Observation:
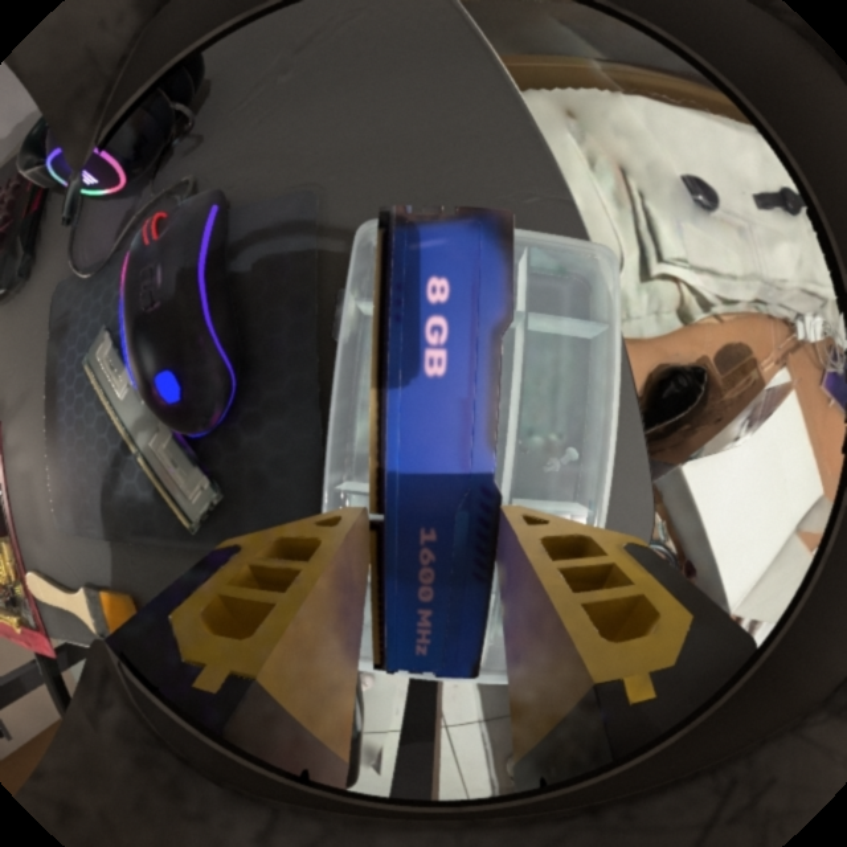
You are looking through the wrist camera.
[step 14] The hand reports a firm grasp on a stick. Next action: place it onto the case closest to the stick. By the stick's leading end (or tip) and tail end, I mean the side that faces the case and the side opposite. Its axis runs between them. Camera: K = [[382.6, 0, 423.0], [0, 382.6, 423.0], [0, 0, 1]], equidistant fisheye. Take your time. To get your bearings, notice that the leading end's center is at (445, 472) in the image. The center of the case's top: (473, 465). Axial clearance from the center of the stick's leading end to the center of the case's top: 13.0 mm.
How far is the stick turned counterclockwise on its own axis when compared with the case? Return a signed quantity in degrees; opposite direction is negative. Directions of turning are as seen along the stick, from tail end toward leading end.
3
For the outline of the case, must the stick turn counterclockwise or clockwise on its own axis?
Clockwise
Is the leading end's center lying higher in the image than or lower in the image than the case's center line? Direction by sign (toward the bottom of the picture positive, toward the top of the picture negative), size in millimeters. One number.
0.5
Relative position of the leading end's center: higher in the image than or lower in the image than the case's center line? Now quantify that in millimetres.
0.5 mm lower
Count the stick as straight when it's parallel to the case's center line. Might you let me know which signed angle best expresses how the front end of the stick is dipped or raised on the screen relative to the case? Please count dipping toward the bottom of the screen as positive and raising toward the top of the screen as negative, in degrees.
-9°
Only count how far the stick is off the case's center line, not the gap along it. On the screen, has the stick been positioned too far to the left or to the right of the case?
It has been positioned too far to the left.
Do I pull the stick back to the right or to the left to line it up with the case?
right
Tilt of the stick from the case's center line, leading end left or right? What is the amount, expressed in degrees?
0 degrees
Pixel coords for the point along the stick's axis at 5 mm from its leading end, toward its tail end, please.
(444, 477)
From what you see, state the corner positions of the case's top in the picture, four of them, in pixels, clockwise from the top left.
(357, 216), (620, 245), (567, 685), (317, 663)
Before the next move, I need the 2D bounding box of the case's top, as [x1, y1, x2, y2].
[317, 216, 620, 685]
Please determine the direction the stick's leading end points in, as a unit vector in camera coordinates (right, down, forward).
[0.06, -0.14, 0.99]
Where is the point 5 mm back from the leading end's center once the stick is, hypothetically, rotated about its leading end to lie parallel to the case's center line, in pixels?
(445, 474)
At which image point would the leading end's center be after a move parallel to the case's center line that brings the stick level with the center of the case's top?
(445, 466)
